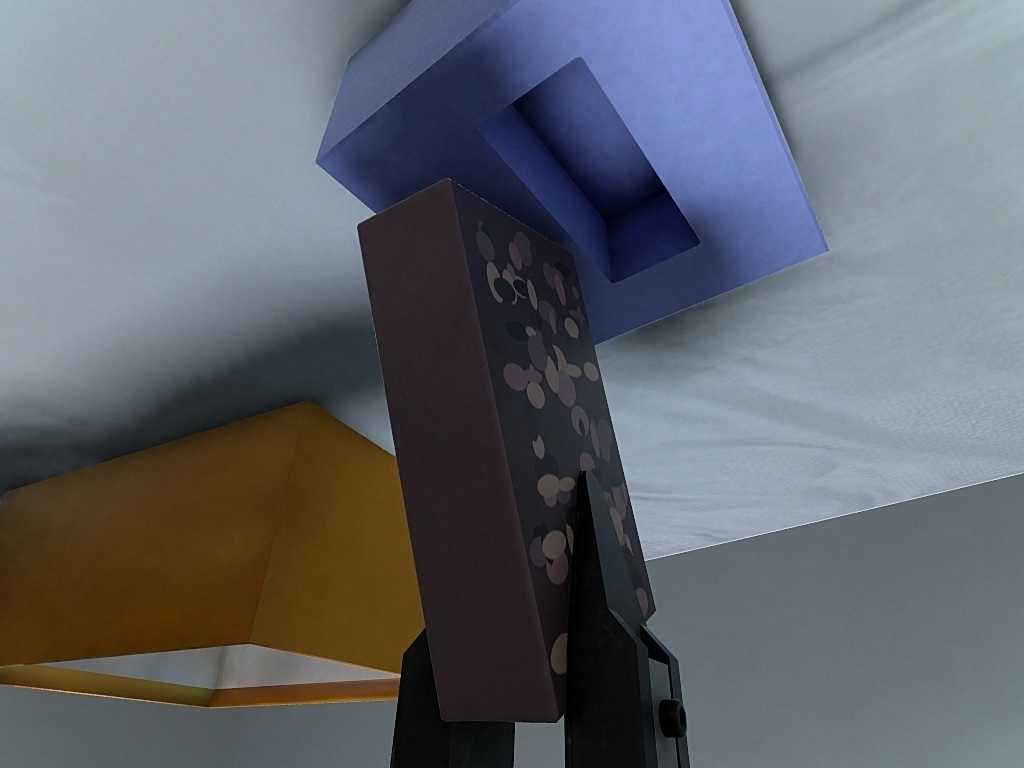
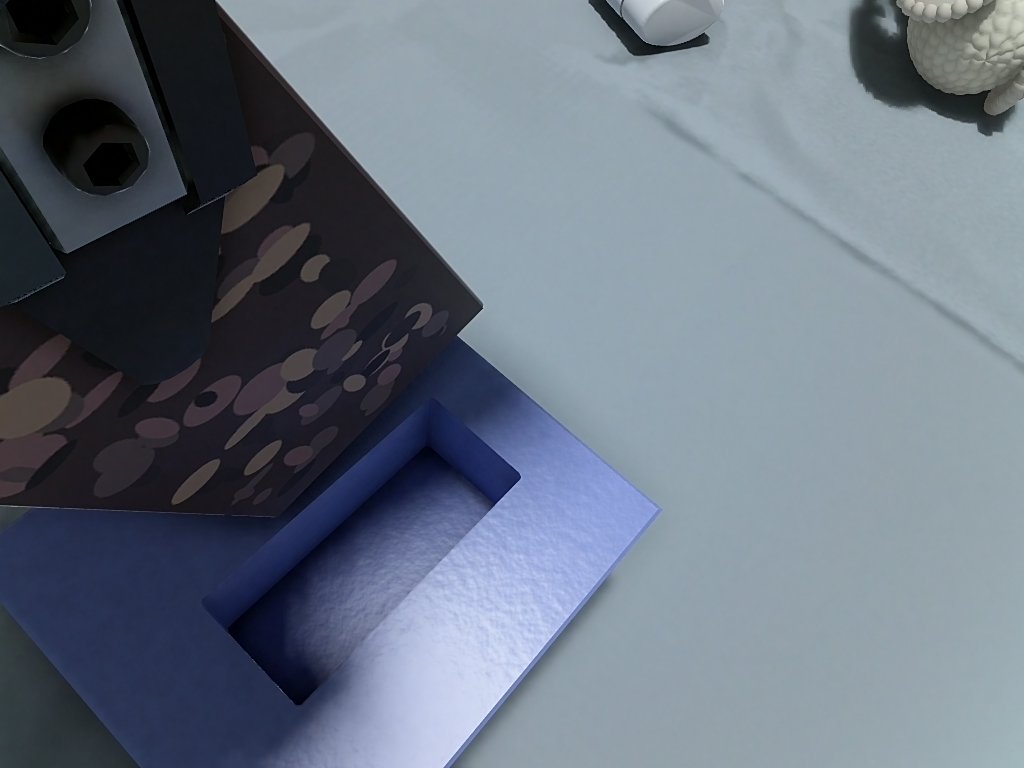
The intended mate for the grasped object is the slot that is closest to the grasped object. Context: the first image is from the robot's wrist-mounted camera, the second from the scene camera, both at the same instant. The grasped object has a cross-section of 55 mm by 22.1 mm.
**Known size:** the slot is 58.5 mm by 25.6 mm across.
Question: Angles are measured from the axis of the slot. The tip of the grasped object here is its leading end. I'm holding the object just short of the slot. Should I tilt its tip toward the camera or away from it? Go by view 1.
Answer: Away from the camera.
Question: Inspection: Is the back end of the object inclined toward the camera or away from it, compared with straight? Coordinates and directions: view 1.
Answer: The back end is inclined 25° away from the camera.
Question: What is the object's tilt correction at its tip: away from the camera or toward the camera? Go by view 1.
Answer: The tip needs 25° away from the camera.
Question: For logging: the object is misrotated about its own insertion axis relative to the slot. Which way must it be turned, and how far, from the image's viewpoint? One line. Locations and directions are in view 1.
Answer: counterclockwise 5 degrees
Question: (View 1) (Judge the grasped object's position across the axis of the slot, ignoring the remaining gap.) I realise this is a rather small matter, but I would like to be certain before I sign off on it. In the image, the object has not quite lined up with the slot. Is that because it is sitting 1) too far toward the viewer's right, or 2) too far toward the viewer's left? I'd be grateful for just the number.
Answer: 2
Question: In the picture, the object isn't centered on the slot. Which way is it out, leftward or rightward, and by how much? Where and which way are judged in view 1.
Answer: Leftward, 27.2 mm
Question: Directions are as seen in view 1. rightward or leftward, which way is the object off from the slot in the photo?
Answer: leftward
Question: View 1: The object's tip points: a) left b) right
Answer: a
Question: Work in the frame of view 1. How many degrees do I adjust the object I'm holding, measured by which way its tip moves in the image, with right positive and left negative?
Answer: 12°
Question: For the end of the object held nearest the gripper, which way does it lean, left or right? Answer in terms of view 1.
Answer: right
